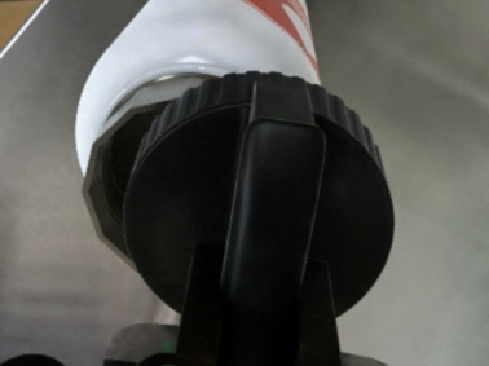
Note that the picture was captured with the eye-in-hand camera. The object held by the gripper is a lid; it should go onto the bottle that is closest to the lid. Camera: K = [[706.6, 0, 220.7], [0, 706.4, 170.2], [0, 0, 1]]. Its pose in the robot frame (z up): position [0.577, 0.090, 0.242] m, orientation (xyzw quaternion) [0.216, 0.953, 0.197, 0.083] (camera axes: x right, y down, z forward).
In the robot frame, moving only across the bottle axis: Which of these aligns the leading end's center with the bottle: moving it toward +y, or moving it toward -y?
-y
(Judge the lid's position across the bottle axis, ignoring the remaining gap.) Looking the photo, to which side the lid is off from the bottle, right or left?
Right
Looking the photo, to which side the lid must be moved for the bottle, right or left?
Left
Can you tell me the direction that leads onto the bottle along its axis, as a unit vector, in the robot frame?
[0.00, 0.00, -1.00]
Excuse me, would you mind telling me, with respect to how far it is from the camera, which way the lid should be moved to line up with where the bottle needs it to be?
Farther from the camera
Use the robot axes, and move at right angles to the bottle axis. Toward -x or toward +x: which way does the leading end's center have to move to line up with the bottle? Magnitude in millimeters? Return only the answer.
+x, 23.3 mm
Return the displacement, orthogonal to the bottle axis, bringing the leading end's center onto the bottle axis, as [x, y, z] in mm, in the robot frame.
[23.3, -2.1, 0.0]
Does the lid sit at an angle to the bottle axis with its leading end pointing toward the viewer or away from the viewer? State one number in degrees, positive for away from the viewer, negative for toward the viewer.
-0.8
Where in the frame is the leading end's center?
[258, 190]
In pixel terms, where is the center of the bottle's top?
[185, 196]
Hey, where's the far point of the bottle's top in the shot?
[173, 283]
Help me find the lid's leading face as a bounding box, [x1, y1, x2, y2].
[134, 69, 384, 294]
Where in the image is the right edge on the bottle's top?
[288, 214]
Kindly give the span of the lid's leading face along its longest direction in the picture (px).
251 px
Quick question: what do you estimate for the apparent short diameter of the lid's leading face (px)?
223 px
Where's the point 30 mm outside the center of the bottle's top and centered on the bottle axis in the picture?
[171, 248]
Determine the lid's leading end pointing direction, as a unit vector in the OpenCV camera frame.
[0.06, -0.43, 0.90]
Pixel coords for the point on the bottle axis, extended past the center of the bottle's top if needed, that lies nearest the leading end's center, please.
[180, 214]
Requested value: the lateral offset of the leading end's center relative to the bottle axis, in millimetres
23.4 mm
